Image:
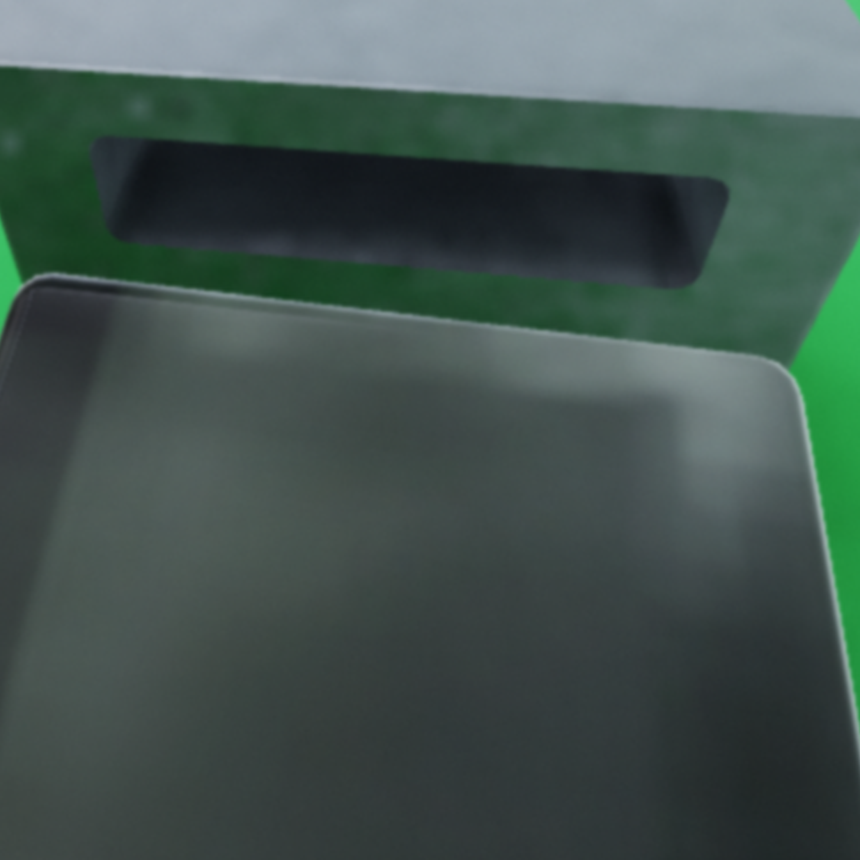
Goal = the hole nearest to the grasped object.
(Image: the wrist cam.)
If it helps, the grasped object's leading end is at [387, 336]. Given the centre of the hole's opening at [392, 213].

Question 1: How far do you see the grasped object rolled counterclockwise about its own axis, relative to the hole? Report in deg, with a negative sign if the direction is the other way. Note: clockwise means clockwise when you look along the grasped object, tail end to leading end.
-1
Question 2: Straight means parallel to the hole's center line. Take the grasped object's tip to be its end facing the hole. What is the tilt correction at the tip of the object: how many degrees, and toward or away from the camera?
18° away from the camera
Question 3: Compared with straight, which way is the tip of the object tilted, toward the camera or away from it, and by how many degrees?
Toward the camera, 18°
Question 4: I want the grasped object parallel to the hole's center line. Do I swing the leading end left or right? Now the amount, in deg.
1° left
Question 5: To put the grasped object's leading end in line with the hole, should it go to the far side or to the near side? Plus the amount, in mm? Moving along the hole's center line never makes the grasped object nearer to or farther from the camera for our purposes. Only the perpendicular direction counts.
3.4 mm to the far side
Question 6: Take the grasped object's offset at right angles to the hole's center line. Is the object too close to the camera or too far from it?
Too close
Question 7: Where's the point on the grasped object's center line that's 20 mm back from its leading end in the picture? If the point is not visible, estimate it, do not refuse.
[368, 533]
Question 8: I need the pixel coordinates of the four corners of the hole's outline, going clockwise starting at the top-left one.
[84, 134], [737, 179], [694, 291], [109, 241]
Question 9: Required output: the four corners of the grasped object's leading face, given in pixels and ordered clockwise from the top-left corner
[26, 262], [793, 351], [728, 405], [69, 323]
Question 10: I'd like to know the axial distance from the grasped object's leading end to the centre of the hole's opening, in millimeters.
22.8
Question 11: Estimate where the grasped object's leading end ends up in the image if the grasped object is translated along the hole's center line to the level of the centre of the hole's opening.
[397, 194]
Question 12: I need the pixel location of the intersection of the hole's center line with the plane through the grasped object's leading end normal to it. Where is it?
[381, 355]
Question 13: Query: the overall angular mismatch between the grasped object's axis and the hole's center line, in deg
18
